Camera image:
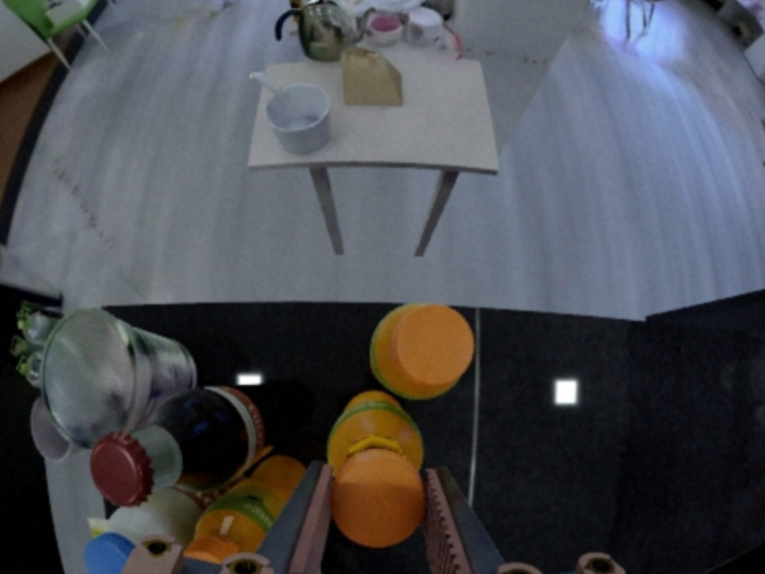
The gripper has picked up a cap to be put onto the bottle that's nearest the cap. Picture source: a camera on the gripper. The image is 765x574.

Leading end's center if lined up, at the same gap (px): x=376, y=482
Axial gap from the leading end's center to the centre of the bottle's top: 9.0 mm
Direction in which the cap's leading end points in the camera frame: [0.03, 0.16, 0.99]
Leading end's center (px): x=377, y=493
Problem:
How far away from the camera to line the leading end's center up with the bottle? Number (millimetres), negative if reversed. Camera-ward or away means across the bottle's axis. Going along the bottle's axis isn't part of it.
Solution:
-4.1
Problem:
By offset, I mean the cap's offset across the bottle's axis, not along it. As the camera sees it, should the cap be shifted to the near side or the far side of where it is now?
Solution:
the near side
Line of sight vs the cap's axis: 12°
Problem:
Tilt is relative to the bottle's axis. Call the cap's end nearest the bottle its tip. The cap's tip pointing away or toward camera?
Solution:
away
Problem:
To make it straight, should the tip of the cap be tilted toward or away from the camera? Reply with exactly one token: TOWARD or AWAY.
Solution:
TOWARD
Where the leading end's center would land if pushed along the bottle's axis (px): x=376, y=485
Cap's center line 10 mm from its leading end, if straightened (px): x=377, y=502
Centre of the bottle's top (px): x=376, y=475
